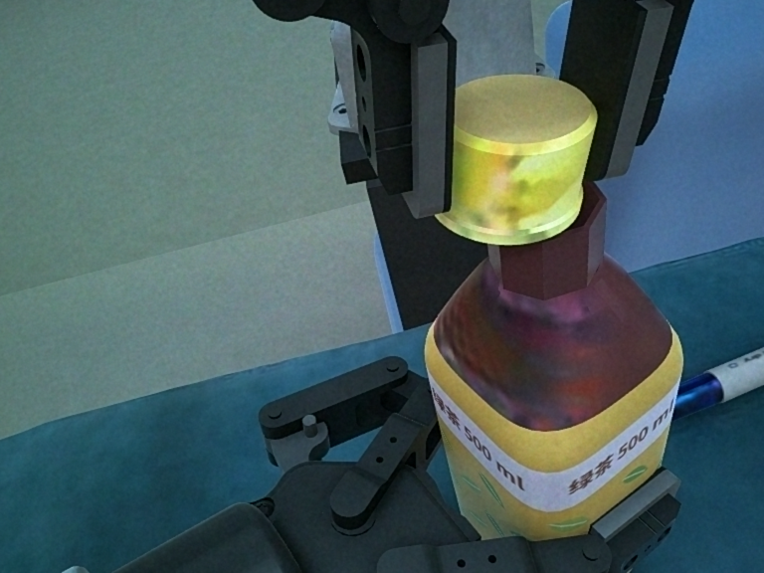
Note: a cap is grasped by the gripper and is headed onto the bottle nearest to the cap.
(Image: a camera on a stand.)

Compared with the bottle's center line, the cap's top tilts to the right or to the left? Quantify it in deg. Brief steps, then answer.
Bottom at [503, 198]
20 mm back along its center line: [512, 118]
If it were straight, that would be at [497, 122]
The difference has a component of 15.1 px to the right
At about 5.08 px/mm, that's 15.1 / 5.08 = 3.0 mm
Its top leans asin(3.0 / 20) = 9° that way, so its bottom points to the left
Answer: right, 9°
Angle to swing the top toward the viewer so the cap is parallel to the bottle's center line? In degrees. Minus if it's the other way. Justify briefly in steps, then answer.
If it were straight, the cap would be seen about 50° from end-on
It's seen about 54° from end-on
Its top leans 54 - 50 = 4° away from the viewer, so its bottom points toward the viewer
Answer: +4
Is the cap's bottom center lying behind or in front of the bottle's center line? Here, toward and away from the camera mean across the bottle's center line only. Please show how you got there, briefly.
Bottom at [503, 198], bottle at [543, 200]
Gap along the axis ≈ 6.4 mm
Pushed straight on, it lands at [505, 220]
Its miss has a component of 17.1 px toward the viewer
Scale that way ≈ 2.87 px/mm
Offset = 17.1 / 2.87 = 6.0 mm
Answer: in front
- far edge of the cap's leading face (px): [502, 157]
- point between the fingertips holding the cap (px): [506, 149]
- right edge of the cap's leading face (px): [580, 202]
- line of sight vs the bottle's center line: 50°
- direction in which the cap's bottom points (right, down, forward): [0.03, 0.72, 0.70]
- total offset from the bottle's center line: 10.6 mm
